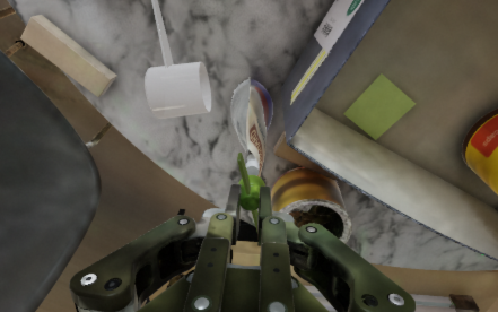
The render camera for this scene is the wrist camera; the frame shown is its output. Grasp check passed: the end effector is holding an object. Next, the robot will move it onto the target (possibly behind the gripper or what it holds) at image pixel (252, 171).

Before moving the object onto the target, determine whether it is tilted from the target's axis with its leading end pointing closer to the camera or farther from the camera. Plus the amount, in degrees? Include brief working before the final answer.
If it were straight, the object would be seen about 37° from end-on
It's seen about 38° from end-on
Its back end leans 38 - 37 = 1° farther from the camera, so its leading end points closer to the camera
=> 1° closer
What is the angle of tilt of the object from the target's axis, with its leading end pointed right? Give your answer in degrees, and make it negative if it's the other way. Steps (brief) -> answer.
Leading end at (251, 183)
20 mm back along its center line: (250, 203)
If it were straight, that would be at (250, 202)
The difference has a component of 0.0 px left
At about 1.61 px/mm, that's 0.0 / 1.61 = 0.0 mm
Its back end leans asin(0.0 / 20) = 0° that way
=> 0
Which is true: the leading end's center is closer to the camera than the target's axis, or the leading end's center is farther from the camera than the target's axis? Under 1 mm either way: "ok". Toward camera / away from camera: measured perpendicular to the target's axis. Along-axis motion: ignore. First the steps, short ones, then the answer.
Leading end at (251, 183), target at (252, 171)
Gap along the axis ≈ 7.5 mm
Pushed straight on, it lands at (252, 177)
Its miss has a component of 5.4 px farther from the camera
Scale that way ≈ 1.18 px/mm
Offset = 5.4 / 1.18 = 4.6 mm
=> farther
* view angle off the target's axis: 34°
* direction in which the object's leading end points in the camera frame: [0.04, -0.58, 0.82]
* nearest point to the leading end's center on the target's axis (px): (251, 178)
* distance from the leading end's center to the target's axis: 4.6 mm
